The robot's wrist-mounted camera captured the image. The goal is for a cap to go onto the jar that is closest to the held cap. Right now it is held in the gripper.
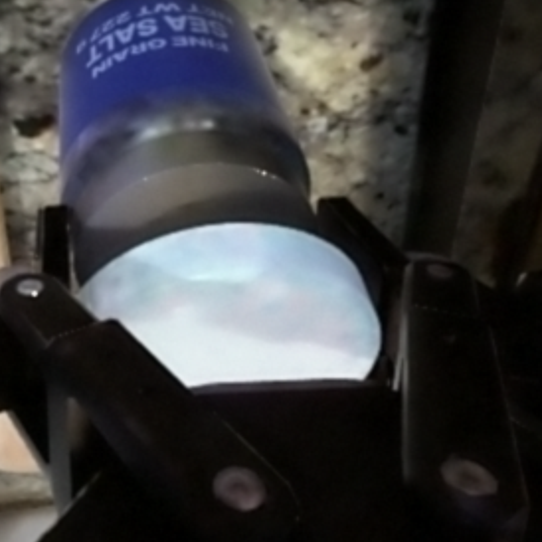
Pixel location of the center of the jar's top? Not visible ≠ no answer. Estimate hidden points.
x=196, y=258
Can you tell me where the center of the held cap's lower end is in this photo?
x=213, y=325
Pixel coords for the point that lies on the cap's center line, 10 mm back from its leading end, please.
x=221, y=366
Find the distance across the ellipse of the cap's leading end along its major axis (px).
304 px
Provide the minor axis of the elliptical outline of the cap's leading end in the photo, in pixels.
175 px
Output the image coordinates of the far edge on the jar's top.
x=212, y=330
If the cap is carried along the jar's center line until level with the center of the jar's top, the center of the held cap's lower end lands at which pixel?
x=200, y=268
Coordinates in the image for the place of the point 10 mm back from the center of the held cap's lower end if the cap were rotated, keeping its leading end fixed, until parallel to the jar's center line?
x=222, y=366
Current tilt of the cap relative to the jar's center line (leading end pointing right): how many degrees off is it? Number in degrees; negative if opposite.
0
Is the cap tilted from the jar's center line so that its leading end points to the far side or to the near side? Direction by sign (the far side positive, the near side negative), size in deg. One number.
-1
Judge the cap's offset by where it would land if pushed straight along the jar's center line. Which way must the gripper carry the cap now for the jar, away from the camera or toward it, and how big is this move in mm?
Toward the camera, 3.8 mm.
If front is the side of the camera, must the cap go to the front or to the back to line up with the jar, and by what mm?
To the front, 3.8 mm.
